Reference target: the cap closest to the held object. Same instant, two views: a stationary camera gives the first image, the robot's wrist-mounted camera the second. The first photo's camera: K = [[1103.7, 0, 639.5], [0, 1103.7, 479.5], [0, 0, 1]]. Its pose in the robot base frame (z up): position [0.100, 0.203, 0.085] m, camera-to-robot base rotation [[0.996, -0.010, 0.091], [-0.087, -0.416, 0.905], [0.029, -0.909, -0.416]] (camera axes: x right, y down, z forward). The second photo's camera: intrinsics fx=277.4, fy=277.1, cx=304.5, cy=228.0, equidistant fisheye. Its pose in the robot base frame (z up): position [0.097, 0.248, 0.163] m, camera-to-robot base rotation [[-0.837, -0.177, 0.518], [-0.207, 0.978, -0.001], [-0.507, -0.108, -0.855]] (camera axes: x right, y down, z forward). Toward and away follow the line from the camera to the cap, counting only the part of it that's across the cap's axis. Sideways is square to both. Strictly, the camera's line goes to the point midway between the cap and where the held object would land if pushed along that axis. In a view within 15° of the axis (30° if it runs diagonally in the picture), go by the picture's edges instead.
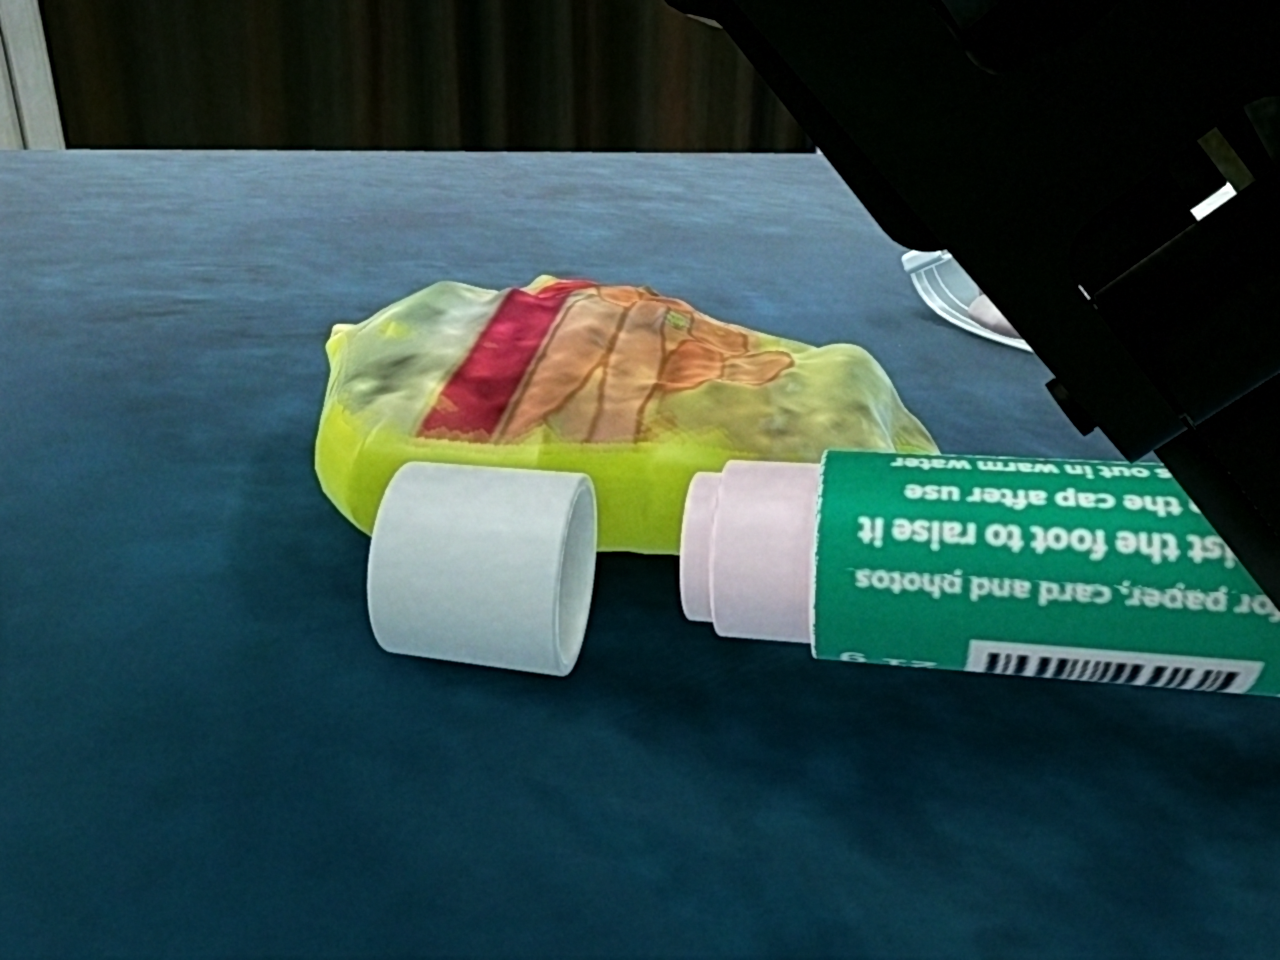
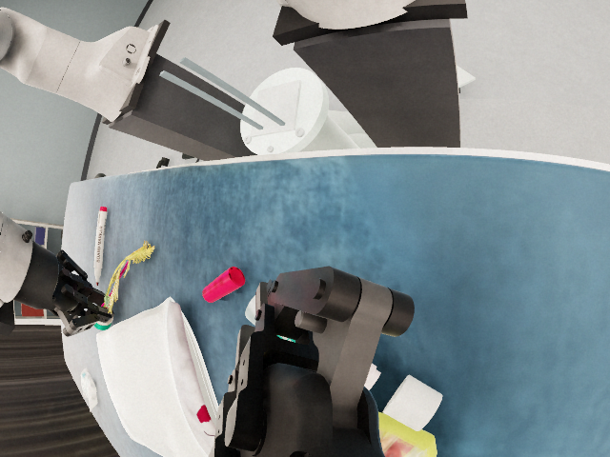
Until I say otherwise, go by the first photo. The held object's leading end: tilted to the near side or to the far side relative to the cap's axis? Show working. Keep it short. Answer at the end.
If it were straight, the held object would be seen about 86° from end-on
It's seen about 80° from end-on
Its back end leans 86 - 80 = 6° to the near side, so its leading end points to the far side
Answer: far side

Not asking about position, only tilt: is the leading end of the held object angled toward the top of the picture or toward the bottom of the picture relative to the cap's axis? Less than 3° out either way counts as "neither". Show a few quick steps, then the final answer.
Leading end at (693,545)
50 mm back along its center line: (1108,571)
If it were straight, that would be at (1098,586)
The difference has a component of 14.9 px toward the top of the picture
At about 8.31 px/mm, that's 14.9 / 8.31 = 1.8 mm
Its back end leans asin(1.8 / 50) = 2° that way, so its leading end points toward the bottom of the picture
Answer: neither

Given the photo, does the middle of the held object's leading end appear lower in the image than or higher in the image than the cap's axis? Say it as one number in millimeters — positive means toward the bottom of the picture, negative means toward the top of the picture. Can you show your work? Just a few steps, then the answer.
Leading end at (693,545), cap at (578,574)
Gap along the axis ≈ 14.6 mm
Pushed straight in, it lands at (581,534)
Its miss has a component of 40.3 px toward the top of the picture
Scale that way ≈ 7.69 px/mm
Offset = 40.3 / 7.69 = 5.2 mm
Answer: -5.2

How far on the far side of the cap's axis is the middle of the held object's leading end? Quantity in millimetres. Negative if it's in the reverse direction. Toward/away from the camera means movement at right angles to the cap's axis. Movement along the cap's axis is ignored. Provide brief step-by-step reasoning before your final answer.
The first photo: leading end at (693,545), cap at (578,574)
The second photo: leading end at (371,386), cap at (396,393)
Let g be the gap along the axis, d the offset away from the first photo's camera, and s the offset downward in the first photo
s ≈ -5.2 mm
In the first photo it looks 14.3 mm out along the axis: 0.98 g + 0.17 d = 14.3
In the second photo it looks 4.0 mm across the axis (down is positive): 0.54 d - 0.84 s = 4.0
Solving: g = 14.7 mm, d = -0.7 mm
Answer: -0.7
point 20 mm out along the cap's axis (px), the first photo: (731,590)
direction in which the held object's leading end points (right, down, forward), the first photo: [-0.97, -0.05, 0.22]
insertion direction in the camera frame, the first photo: [-0.99, -0.09, 0.13]
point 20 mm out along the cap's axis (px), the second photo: (367,375)
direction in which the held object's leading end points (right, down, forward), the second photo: [0.77, 0.47, -0.43]
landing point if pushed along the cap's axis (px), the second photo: (392,399)

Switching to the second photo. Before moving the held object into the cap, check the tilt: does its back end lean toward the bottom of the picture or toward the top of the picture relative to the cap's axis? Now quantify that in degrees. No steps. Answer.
up, 1°
